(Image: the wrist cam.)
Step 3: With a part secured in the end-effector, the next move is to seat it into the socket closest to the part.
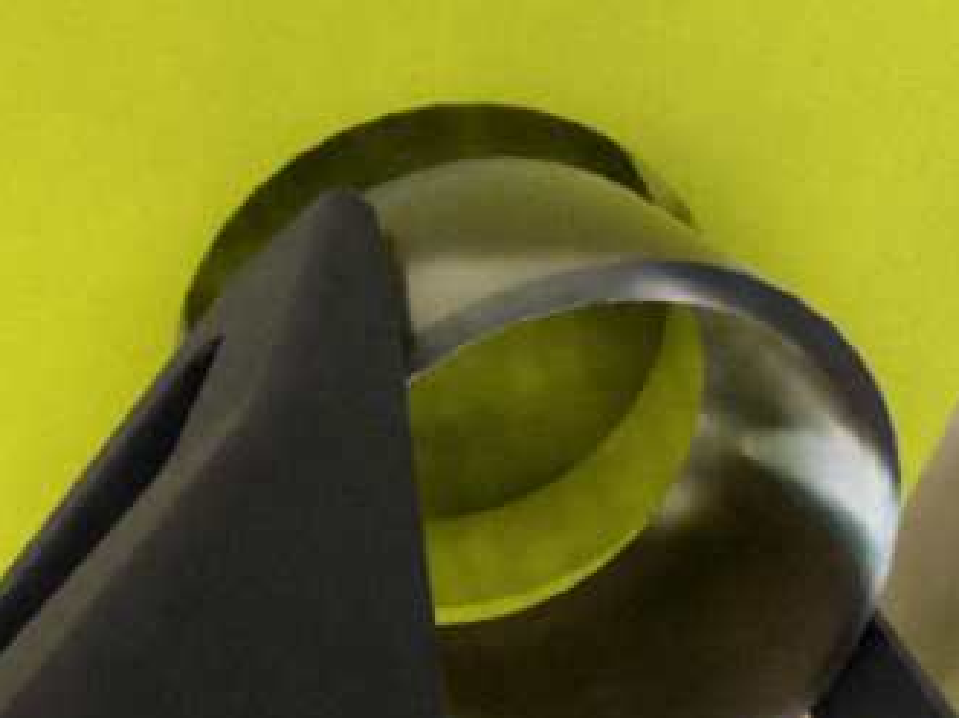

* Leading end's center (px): (484, 426)
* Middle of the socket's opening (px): (464, 384)
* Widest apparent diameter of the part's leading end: 550 px
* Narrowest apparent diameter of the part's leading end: 463 px
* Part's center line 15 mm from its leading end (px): (531, 504)
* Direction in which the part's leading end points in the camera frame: [-0.30, -0.39, 0.87]
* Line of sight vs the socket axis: 28.7 degrees
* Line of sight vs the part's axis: 32.9 degrees
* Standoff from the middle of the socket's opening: 4.1 mm
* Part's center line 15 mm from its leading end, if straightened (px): (515, 508)
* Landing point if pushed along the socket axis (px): (477, 407)
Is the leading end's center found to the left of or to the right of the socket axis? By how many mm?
0.4 mm right
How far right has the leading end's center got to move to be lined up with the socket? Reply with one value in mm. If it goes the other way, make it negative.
-0.4
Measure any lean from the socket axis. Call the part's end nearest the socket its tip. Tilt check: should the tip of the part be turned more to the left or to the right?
right
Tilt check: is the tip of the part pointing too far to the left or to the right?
left
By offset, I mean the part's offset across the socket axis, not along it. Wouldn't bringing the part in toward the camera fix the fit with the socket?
Yes
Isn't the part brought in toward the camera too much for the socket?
No
